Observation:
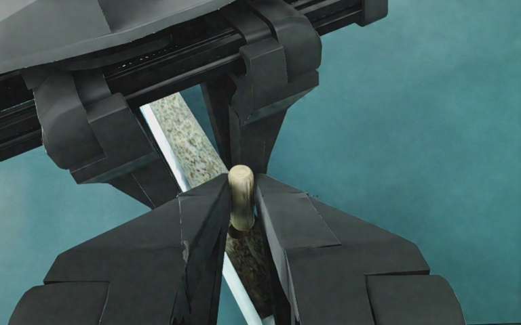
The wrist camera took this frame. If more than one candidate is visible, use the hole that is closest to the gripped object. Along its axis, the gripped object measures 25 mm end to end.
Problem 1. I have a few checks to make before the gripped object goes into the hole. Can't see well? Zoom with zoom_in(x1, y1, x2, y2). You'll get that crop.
zoom_in(170, 150, 280, 260)
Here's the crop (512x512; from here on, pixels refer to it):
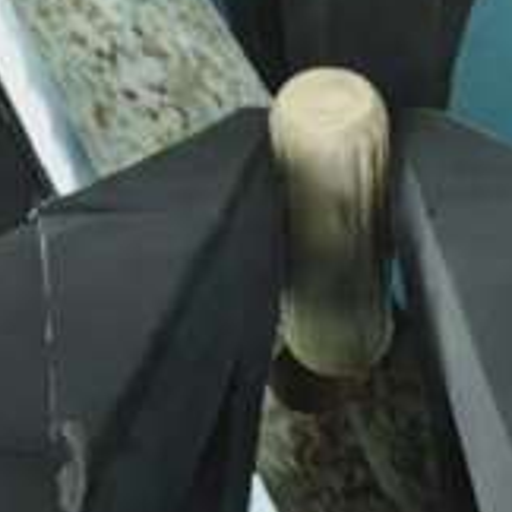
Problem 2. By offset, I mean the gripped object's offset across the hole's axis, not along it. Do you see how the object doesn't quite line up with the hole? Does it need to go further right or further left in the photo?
It needs to go further left.
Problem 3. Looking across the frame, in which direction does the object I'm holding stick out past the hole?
To the right.
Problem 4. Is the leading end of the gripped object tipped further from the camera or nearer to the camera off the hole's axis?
Nearer
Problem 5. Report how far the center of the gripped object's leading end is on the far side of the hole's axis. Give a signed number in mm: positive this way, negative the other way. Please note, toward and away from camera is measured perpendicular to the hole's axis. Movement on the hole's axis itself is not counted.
0.1
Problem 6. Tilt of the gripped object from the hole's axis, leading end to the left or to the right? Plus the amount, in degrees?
9° left
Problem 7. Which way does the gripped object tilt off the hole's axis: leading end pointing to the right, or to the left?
Left
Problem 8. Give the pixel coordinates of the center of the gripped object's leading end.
(339, 347)
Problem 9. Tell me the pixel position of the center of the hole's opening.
(320, 367)
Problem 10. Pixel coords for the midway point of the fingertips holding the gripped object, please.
(336, 125)
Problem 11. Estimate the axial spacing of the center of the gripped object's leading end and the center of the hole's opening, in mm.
1.4
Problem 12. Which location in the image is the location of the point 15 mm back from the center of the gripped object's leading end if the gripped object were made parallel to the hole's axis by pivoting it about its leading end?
(302, 212)
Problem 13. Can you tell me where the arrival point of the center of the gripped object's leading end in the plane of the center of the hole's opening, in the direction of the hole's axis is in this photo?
(342, 359)
